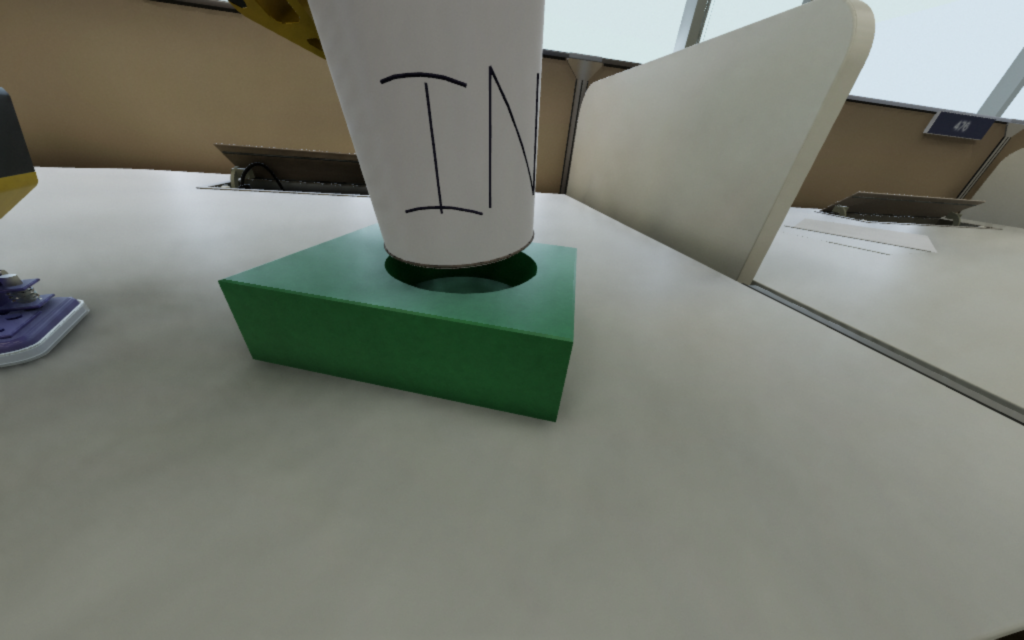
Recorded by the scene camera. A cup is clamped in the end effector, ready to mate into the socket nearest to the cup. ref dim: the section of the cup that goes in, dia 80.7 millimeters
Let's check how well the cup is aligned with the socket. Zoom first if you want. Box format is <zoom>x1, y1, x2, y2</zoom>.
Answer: <zoom>180, 0, 670, 490</zoom>
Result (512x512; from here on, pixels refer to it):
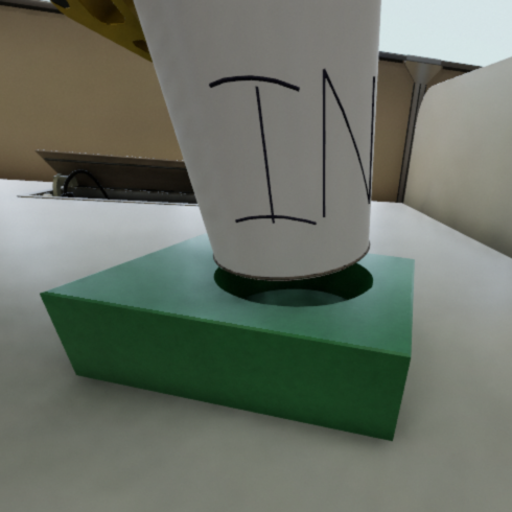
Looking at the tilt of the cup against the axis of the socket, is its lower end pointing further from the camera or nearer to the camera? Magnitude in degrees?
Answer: further, 5 deg
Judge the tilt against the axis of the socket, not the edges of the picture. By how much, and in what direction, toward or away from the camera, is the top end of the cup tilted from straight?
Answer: 5° toward the camera
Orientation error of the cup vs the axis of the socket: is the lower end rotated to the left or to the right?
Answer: right
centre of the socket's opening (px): x=296, y=273
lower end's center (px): x=294, y=248
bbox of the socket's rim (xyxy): [213, 250, 372, 306]
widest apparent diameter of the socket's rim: 159 px
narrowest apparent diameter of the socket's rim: 56 px
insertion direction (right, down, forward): [-0.08, 0.86, 0.51]
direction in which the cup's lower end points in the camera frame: [0.02, 0.80, 0.60]
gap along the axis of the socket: 13.5 mm
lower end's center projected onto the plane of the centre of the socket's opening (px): x=294, y=272
